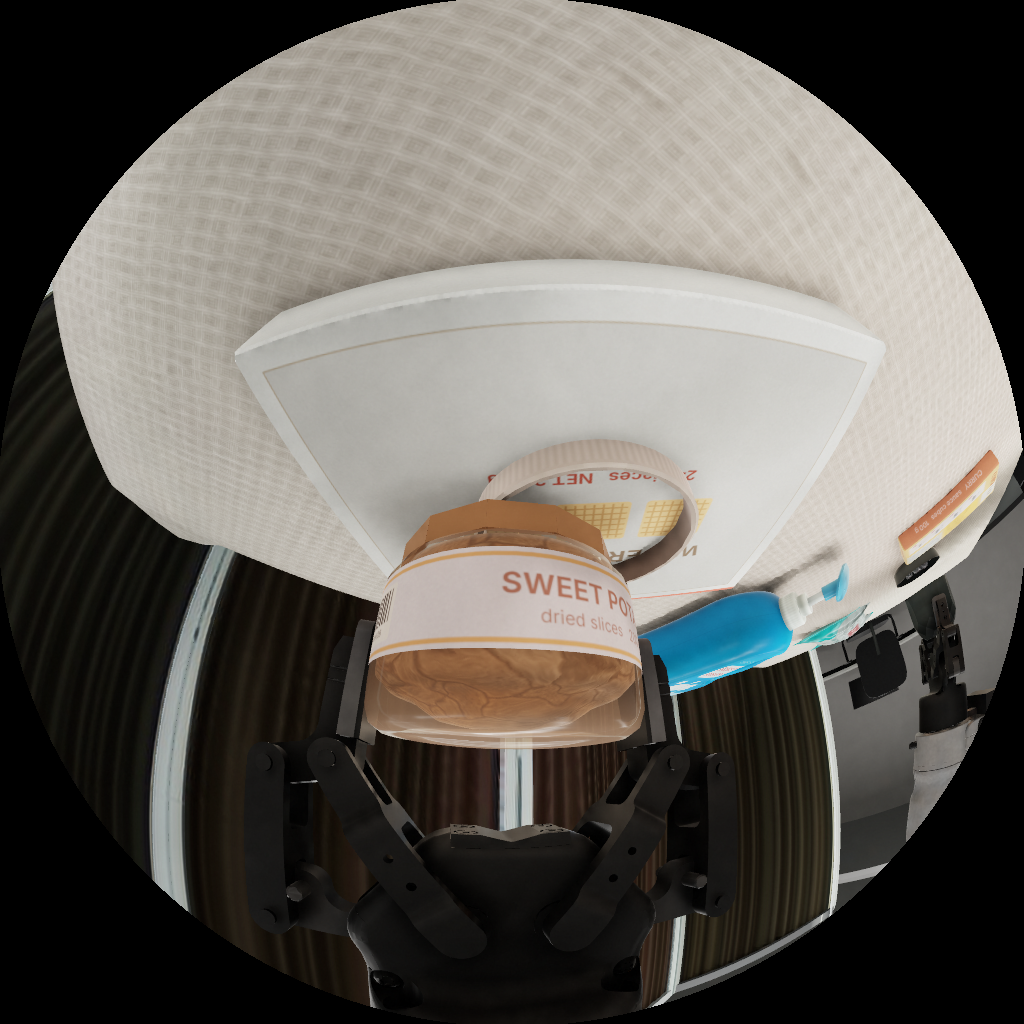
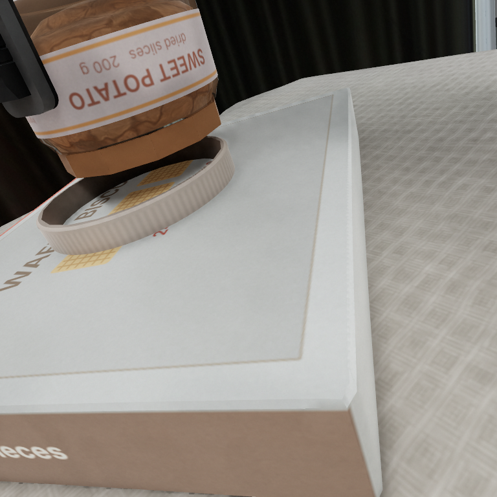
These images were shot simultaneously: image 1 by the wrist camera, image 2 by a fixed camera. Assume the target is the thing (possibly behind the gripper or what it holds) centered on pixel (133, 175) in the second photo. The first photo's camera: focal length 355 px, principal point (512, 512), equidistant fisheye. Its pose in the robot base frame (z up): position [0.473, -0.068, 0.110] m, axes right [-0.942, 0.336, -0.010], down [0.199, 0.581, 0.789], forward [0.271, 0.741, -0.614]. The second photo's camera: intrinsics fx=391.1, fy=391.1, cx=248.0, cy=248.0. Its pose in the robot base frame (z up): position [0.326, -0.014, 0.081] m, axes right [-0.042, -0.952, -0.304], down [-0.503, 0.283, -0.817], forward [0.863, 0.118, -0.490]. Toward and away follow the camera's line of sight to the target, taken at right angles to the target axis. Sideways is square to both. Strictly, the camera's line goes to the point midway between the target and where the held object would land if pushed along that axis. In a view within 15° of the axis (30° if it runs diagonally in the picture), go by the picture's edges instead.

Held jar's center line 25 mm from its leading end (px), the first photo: (506, 631)
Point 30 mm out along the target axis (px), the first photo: (597, 623)
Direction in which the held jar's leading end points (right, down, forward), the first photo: [0.01, -0.76, 0.65]
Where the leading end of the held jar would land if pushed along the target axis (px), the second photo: (150, 152)
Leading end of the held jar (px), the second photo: (146, 142)
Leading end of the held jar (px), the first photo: (507, 568)
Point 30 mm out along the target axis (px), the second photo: (97, 102)
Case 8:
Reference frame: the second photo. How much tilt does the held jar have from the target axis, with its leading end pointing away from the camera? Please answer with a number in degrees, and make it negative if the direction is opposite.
1
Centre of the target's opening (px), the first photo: (588, 545)
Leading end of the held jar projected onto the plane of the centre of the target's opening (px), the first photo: (507, 556)
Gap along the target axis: 5 mm
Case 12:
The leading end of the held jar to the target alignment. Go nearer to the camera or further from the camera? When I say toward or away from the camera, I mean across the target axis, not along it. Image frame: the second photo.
Nearer
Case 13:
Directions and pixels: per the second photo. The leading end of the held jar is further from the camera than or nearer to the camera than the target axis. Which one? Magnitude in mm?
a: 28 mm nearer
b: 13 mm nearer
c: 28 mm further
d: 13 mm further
c
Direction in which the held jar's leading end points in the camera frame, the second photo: [0.26, 0.82, 0.51]
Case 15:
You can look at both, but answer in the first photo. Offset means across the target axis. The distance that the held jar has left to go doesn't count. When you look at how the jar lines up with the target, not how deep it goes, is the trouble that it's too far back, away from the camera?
Yes
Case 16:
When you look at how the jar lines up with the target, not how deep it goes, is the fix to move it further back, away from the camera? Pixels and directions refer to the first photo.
No
